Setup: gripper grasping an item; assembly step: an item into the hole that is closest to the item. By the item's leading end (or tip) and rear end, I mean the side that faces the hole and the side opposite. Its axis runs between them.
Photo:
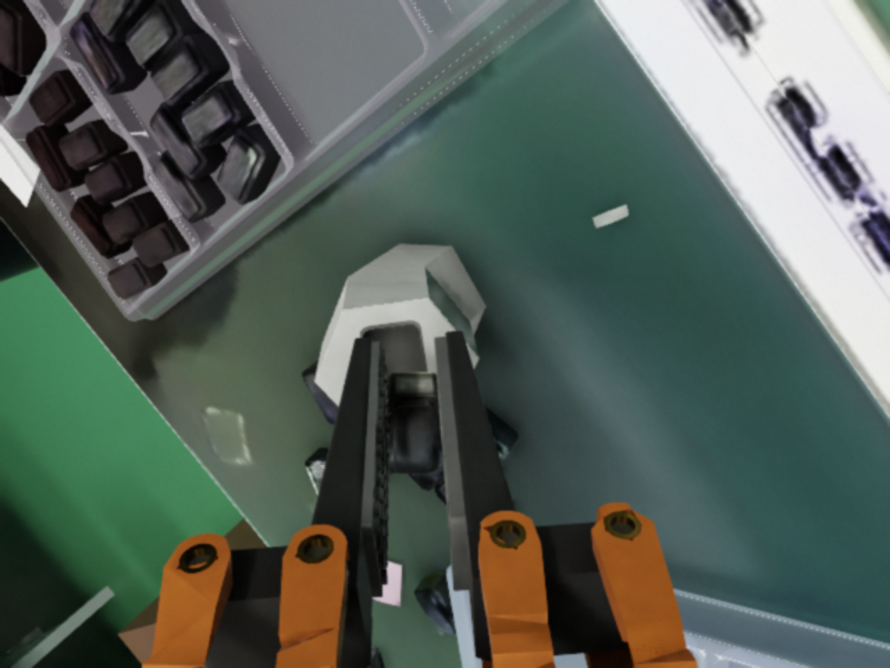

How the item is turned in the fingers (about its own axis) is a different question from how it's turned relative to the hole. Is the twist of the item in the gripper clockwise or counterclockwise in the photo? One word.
clockwise
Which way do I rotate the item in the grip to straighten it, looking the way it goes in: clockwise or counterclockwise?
counterclockwise
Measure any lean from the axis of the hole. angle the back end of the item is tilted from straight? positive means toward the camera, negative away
-7°
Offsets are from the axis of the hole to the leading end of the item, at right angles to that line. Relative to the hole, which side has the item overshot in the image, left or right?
Right
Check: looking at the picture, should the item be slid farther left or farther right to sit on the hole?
Farther left
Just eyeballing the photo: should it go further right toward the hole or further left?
It should go further left.
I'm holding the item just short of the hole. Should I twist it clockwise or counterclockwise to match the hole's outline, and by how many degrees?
Counterclockwise, 9 degrees.
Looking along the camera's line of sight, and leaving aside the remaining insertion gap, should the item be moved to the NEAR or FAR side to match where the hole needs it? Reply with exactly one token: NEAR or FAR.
NEAR
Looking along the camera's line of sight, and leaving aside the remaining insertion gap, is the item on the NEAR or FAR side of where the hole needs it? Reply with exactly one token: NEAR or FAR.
FAR
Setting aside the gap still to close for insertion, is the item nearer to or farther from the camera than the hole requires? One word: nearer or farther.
farther
